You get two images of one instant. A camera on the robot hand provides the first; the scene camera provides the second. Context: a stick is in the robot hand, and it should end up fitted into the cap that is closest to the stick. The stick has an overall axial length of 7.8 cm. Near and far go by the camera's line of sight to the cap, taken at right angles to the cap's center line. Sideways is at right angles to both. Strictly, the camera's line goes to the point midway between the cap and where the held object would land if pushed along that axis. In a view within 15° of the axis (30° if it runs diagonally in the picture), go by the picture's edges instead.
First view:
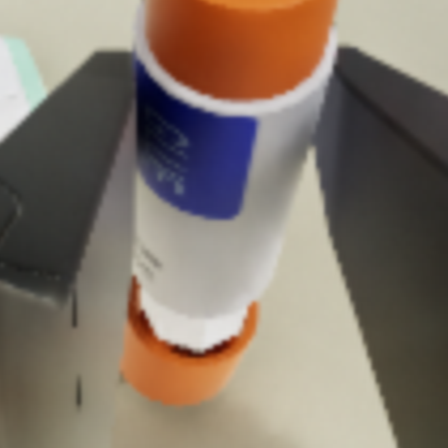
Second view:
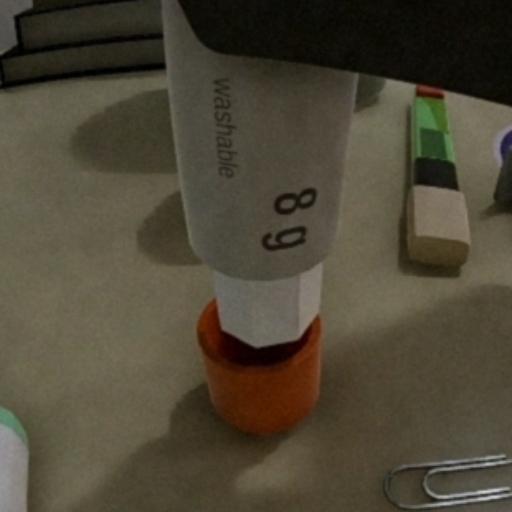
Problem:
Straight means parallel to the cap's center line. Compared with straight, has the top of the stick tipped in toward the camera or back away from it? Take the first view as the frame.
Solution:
It has tipped 4 degrees in toward the camera.

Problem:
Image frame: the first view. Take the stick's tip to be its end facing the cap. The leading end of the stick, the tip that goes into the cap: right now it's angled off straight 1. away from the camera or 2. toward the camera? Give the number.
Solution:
1

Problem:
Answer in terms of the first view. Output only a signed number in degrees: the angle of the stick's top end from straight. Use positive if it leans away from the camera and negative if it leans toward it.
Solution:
-4

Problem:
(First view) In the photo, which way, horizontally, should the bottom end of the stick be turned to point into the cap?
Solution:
Left

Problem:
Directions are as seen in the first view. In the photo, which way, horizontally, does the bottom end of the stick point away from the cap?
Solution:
Right

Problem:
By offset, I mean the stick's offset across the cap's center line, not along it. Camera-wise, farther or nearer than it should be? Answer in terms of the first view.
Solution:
Nearer

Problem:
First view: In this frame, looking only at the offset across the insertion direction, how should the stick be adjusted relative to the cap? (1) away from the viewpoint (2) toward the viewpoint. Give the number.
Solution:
1

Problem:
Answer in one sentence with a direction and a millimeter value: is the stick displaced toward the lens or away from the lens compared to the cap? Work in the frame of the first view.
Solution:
It is displaced 2 mm toward the lens.
